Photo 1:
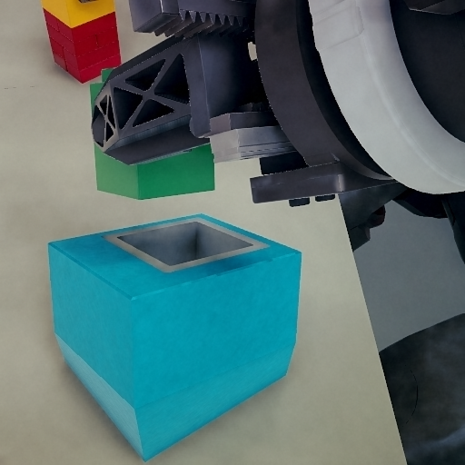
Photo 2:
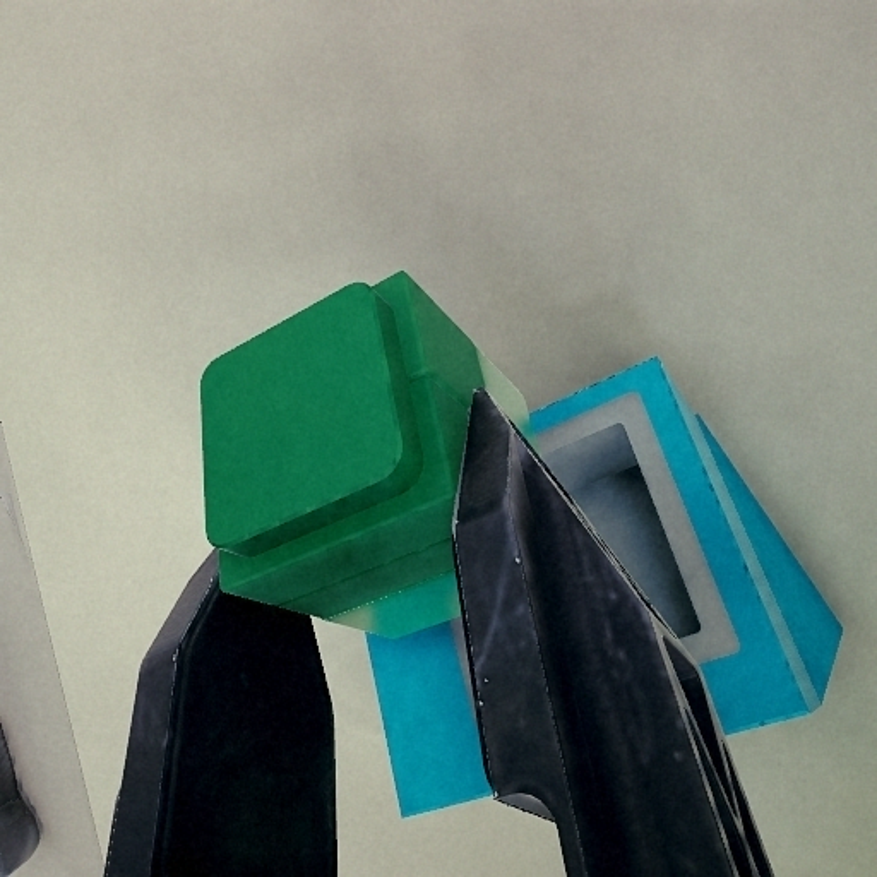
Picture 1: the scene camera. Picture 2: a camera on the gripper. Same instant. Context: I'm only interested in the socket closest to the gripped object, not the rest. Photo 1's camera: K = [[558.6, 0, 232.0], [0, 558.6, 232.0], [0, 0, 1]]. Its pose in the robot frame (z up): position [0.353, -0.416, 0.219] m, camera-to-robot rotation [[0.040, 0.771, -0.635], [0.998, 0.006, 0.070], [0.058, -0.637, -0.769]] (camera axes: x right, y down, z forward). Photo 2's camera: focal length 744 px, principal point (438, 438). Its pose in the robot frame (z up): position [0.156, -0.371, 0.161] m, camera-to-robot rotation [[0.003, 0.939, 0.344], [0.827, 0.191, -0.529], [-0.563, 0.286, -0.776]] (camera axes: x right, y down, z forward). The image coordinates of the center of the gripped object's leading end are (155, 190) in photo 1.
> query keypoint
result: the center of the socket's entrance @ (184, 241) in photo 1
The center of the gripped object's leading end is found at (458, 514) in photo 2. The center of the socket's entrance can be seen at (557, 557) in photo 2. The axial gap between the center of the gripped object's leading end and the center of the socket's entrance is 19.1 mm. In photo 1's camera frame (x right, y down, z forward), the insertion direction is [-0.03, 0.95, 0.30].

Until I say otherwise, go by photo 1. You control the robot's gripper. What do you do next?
Tilt the gripped object's rear end 5° towards the camera, pivoting on its leading end. Shift the gripped object 10.7 mm right. Then guide it straight in.
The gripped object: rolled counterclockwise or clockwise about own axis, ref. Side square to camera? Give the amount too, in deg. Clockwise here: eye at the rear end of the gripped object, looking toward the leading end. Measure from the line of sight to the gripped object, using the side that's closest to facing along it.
31° counterclockwise
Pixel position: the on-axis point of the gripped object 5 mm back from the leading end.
(154, 176)
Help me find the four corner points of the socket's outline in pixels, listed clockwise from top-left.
(115, 237), (196, 221), (255, 245), (169, 266)
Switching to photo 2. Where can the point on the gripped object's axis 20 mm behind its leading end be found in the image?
(393, 475)
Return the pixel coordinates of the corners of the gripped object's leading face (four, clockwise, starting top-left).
(363, 465), (523, 393), (577, 575), (391, 640)
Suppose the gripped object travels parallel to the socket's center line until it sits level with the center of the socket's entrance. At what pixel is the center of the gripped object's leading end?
(506, 533)
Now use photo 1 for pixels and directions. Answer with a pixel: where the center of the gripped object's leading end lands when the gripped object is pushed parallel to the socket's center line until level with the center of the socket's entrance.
(156, 239)
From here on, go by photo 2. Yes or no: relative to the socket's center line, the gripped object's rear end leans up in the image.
yes
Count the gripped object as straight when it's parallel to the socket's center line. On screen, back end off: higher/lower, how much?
Higher, 5°
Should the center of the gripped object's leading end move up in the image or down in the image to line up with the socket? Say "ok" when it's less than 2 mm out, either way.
ok
